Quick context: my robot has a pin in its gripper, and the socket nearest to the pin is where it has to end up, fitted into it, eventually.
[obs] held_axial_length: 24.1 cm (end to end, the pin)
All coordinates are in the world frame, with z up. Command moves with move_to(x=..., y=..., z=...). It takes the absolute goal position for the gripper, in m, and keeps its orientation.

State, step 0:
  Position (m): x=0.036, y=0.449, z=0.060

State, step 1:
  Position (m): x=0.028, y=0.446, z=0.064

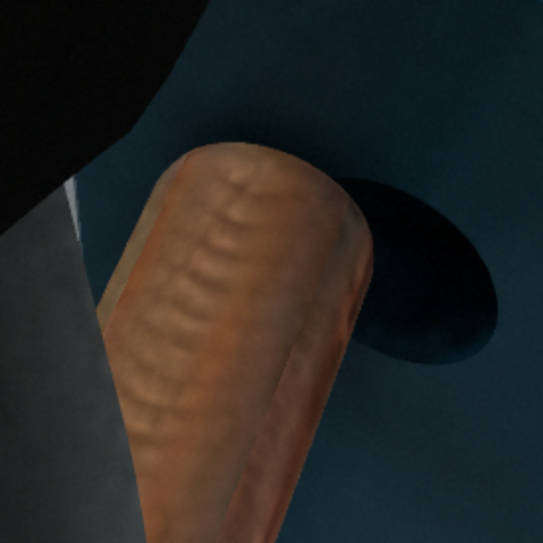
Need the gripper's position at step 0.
x=0.036, y=0.449, z=0.060
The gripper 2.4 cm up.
move_to(x=0.028, y=0.446, z=0.088)
